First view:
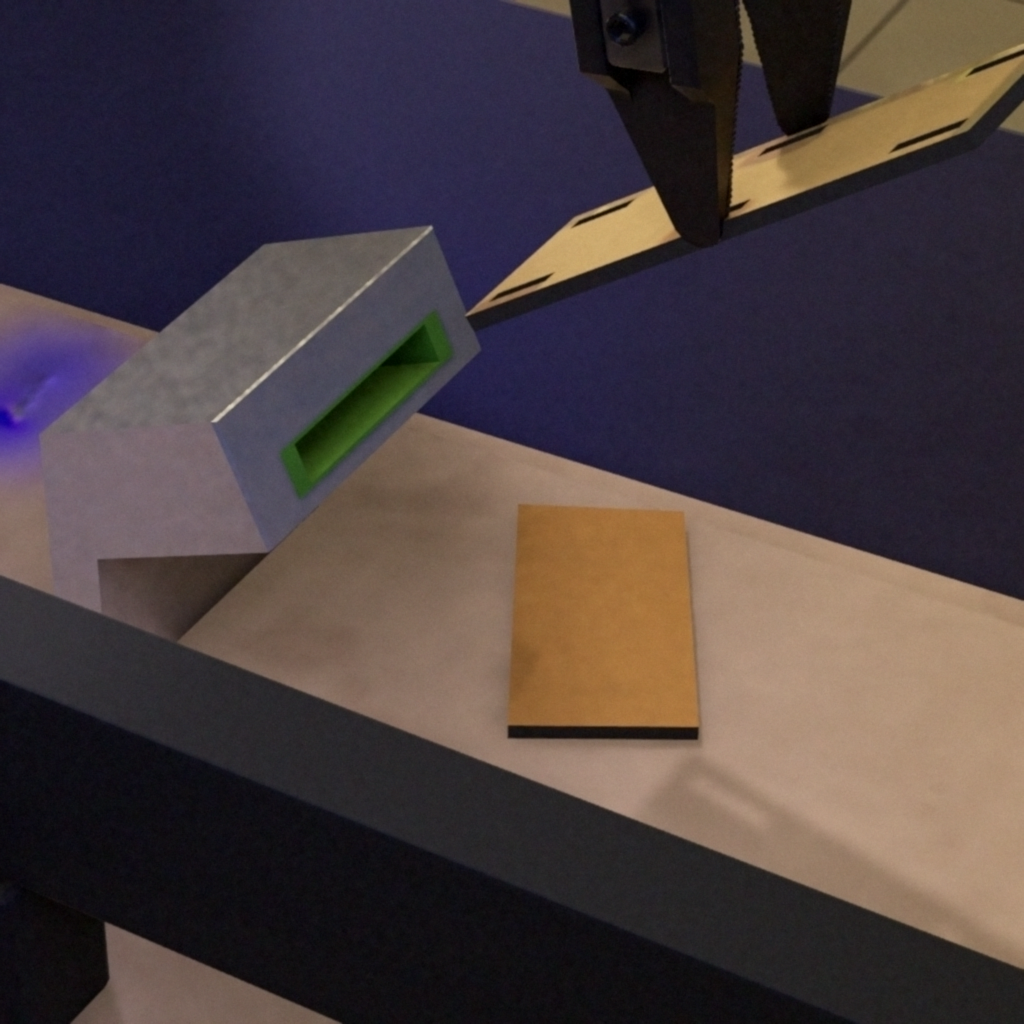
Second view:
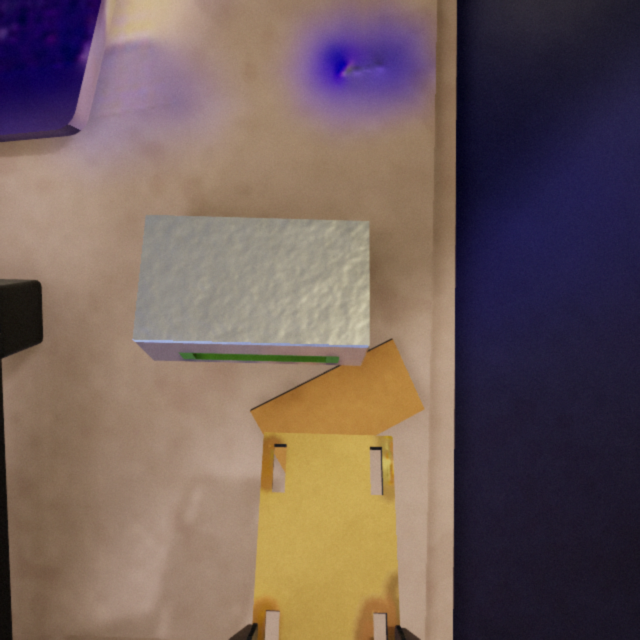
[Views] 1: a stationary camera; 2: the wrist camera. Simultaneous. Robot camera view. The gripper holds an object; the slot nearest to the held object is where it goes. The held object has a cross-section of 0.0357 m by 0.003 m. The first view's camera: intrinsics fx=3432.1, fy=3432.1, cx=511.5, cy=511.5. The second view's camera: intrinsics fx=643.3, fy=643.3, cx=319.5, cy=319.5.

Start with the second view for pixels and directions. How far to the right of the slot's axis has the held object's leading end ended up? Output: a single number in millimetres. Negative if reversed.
21

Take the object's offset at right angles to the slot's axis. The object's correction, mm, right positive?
-21 mm

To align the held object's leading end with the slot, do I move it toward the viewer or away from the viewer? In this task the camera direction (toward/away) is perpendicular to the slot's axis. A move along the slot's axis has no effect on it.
away

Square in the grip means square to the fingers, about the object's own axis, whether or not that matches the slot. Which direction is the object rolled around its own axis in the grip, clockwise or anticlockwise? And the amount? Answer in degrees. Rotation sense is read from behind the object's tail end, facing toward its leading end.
clockwise, 2°

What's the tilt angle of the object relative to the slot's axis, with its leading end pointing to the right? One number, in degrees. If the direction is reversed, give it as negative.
0

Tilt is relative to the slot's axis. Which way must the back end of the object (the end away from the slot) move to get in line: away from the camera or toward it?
Away from the camera

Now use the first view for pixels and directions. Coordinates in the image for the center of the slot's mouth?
[369, 401]

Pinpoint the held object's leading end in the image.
[525, 273]

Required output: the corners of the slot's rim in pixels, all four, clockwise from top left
[294, 444], [424, 323], [439, 361], [311, 483]

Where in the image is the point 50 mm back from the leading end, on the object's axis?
[751, 188]

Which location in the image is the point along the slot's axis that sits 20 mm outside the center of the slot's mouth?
[463, 395]

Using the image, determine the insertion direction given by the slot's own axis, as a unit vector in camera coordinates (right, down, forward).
[-0.79, 0.04, 0.61]

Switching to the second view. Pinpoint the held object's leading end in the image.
[328, 435]

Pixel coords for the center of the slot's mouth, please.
[260, 357]

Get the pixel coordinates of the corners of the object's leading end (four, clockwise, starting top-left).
[263, 432], [392, 435], [391, 439], [264, 435]

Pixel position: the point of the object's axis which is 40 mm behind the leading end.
[326, 590]

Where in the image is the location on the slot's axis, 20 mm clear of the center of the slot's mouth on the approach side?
[256, 423]

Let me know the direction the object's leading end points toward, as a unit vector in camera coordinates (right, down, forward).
[0.02, -0.88, 0.48]

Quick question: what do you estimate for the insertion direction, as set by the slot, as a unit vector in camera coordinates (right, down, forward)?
[0.02, -0.96, 0.28]

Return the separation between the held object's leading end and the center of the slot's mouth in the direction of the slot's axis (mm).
24 mm

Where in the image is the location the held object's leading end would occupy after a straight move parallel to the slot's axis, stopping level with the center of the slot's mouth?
[329, 351]

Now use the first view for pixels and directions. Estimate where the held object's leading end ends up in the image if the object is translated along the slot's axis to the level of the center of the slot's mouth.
[411, 284]
